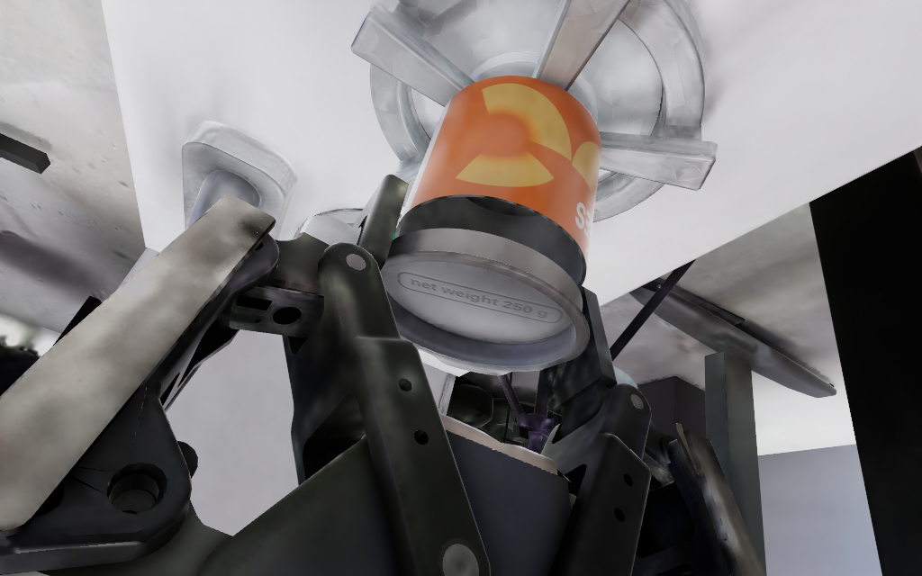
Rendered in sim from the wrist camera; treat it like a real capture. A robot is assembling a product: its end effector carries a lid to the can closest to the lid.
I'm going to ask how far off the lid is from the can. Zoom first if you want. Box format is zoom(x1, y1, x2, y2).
zoom(330, 50, 680, 400)
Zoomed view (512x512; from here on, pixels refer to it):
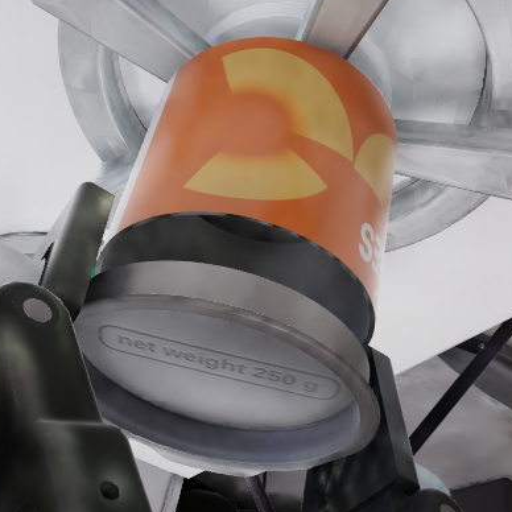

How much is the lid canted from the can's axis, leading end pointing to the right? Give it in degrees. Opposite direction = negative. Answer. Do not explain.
0

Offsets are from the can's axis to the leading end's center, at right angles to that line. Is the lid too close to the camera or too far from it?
Too close

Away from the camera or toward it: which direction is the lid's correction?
Away from the camera.

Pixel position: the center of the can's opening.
(231, 309)

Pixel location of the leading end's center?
(214, 357)

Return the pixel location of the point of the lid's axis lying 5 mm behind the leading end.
(208, 379)

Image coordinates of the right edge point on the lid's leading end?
(362, 395)

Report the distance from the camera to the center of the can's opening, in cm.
16.4 cm

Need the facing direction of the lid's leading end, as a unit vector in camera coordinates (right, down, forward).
[0.23, -0.84, 0.49]

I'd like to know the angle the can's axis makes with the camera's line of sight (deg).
56°

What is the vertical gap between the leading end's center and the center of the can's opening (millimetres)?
20.8 mm

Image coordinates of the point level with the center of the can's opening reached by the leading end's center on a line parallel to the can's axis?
(235, 275)

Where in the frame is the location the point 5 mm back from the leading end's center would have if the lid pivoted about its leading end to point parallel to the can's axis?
(208, 378)
